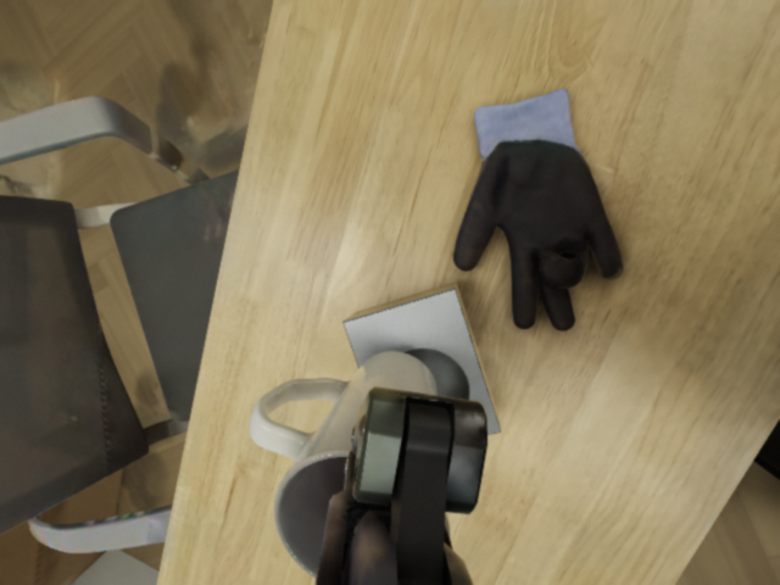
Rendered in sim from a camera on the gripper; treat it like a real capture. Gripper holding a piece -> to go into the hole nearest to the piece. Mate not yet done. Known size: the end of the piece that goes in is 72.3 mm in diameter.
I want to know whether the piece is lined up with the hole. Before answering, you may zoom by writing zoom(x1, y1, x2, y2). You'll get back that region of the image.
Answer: zoom(260, 250, 500, 490)
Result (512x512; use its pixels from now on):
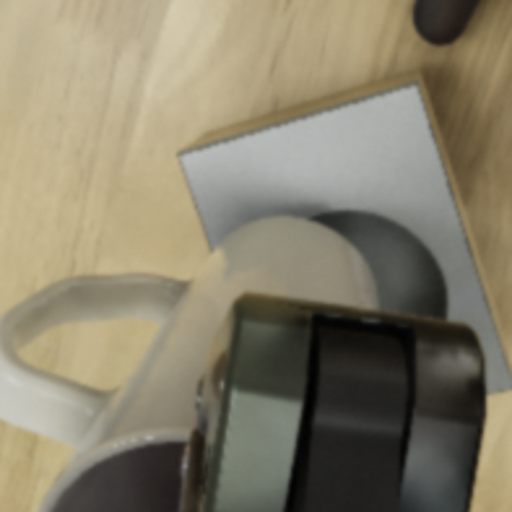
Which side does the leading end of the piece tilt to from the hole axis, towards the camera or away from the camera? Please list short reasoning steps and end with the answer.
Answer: If it were straight, the piece would be seen about 27° from end-on
It's seen about 31° from end-on
Its back end leans 31 - 27 = 4° away from the camera, so its leading end points towards the camera
So: towards
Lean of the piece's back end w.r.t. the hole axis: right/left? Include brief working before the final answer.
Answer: Leading end at (289, 296)
10 mm back along its center line: (285, 310)
If it were straight, that would be at (284, 307)
The difference has a component of 2.1 px right
At about 2.69 px/mm, that's 2.1 / 2.69 = 0.8 mm
Its back end leans asin(0.8 / 10) = 5° that way, so its leading end points left
So: right
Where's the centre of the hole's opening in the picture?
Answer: (353, 299)
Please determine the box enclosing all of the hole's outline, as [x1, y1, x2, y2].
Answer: [264, 210, 448, 384]
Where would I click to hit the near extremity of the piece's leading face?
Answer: (314, 220)
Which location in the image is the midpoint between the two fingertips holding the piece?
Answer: (251, 367)
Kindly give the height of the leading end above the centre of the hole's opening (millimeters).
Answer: 10.9 mm
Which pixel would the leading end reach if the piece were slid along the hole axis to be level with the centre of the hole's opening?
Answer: (294, 284)
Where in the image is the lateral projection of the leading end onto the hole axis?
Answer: (350, 311)
